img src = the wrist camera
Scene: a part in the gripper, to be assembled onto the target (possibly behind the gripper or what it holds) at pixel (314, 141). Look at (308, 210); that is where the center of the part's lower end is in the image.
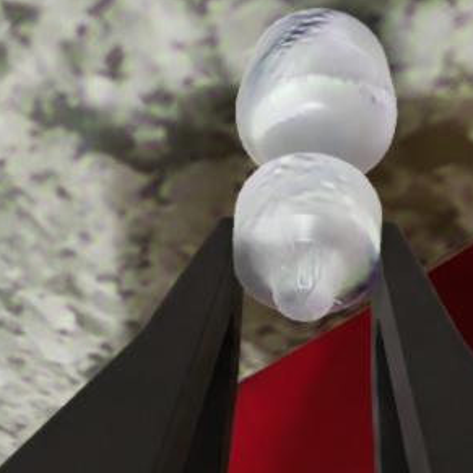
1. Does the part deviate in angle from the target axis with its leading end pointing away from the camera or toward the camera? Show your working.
If it were straight, the part would be seen about 35° from end-on
It's seen about 38° from end-on
Its tail end leans 38 - 35 = 3° away from the camera, so its leading end points toward the camera
Answer: toward
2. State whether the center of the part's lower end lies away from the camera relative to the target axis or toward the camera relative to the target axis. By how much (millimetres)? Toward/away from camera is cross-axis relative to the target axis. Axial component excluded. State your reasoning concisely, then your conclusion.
Leading end at (308, 210), target at (314, 141)
Gap along the axis ≈ 15.6 mm
Pushed straight on, it lands at (311, 158)
Its miss has a component of 18.0 px away from the camera
Scale that way ≈ 4.97 px/mm
Offset = 18.0 / 4.97 = 3.6 mm
Answer: 3.6 mm away
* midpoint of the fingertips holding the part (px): (308, 244)
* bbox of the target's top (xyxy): [265, 97, 363, 182]
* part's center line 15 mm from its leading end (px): (305, 274)
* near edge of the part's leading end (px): (312, 149)
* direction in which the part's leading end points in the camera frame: [0.03, -0.58, 0.81]
